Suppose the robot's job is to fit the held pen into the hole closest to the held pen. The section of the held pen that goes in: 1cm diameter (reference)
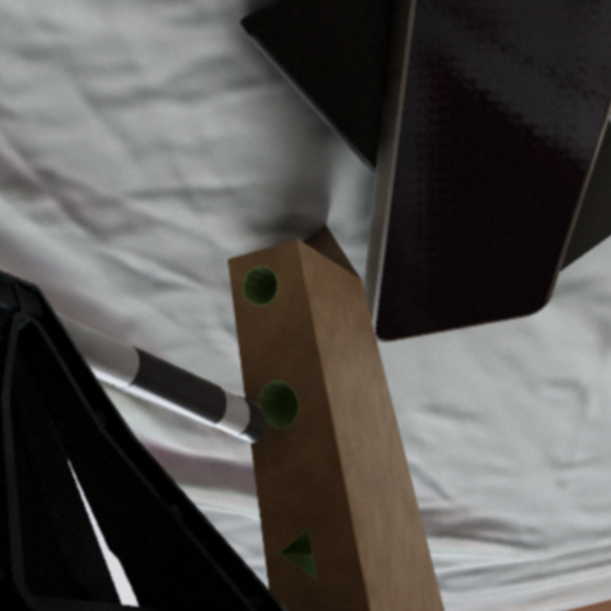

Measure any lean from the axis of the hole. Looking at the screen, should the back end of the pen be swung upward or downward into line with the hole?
downward
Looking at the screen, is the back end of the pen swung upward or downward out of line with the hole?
upward
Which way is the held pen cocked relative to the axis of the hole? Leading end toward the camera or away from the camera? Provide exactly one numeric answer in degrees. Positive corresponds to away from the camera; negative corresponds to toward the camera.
-9
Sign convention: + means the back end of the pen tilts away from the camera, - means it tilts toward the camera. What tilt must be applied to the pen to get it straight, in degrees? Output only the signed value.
-9
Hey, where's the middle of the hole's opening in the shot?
(278, 404)
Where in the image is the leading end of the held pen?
(253, 423)
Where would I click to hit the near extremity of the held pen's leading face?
(268, 427)
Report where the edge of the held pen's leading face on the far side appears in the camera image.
(238, 419)
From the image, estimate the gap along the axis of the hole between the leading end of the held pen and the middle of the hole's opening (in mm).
11 mm
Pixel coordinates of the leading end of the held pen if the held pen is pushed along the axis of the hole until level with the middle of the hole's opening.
(274, 429)
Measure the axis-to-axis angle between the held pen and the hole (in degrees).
10°
